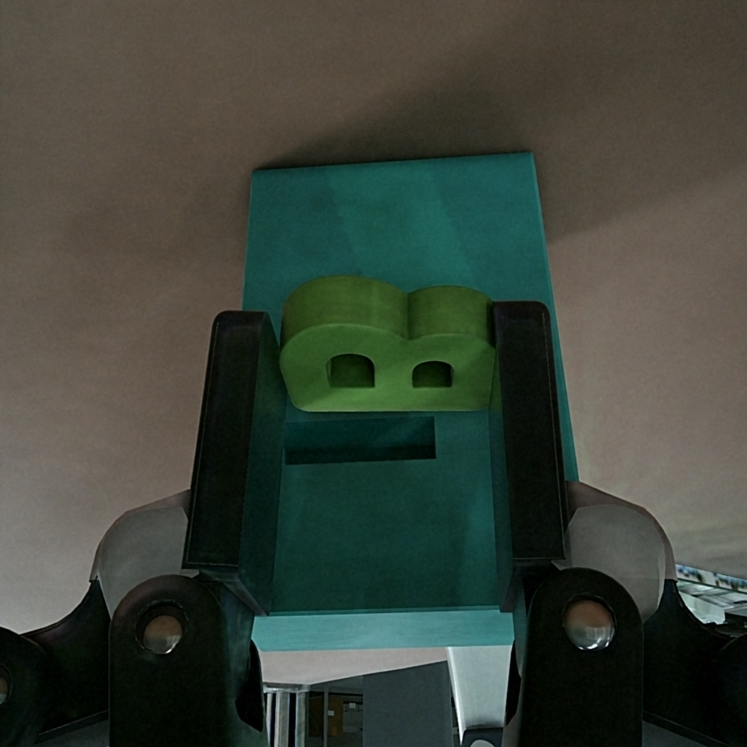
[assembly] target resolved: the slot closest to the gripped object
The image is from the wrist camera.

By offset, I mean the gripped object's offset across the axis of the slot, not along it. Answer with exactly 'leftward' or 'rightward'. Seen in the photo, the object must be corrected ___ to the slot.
leftward
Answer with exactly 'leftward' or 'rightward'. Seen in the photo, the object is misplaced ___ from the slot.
rightward
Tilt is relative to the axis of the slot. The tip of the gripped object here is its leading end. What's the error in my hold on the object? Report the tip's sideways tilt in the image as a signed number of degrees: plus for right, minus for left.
-4°
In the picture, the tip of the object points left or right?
left
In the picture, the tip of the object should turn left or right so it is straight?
right
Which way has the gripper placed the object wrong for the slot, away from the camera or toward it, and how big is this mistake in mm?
Toward the camera, 6.0 mm.
